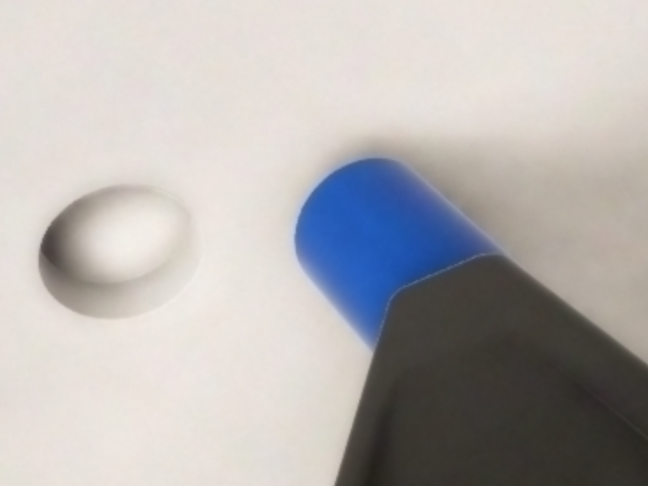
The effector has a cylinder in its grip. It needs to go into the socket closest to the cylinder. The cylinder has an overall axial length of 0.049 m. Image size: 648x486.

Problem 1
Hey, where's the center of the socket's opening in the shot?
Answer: (122,254)
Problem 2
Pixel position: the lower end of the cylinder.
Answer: (363,226)
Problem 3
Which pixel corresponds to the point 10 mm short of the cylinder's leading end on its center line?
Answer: (402,265)
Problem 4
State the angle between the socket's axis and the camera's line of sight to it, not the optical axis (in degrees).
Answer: 34°
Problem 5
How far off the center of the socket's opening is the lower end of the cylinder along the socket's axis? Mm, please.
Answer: 9.6 mm
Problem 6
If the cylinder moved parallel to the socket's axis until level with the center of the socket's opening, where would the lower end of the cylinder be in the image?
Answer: (341,180)
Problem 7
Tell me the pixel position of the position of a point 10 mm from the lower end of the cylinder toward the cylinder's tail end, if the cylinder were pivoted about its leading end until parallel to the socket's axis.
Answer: (389,278)
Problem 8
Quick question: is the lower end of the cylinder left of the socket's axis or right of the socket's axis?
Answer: Right
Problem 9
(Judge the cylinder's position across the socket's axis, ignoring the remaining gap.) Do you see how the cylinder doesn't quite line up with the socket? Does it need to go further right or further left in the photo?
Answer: It needs to go further left.
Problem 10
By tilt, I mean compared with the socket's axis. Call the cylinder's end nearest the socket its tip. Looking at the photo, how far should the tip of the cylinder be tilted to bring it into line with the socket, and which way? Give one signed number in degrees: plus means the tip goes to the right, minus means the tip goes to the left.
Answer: 9°
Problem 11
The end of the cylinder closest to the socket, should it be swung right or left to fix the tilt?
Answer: It should be swung right.
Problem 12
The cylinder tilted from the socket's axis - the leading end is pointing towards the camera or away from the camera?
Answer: Away
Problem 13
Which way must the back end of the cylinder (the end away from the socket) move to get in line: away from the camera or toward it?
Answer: Away from the camera
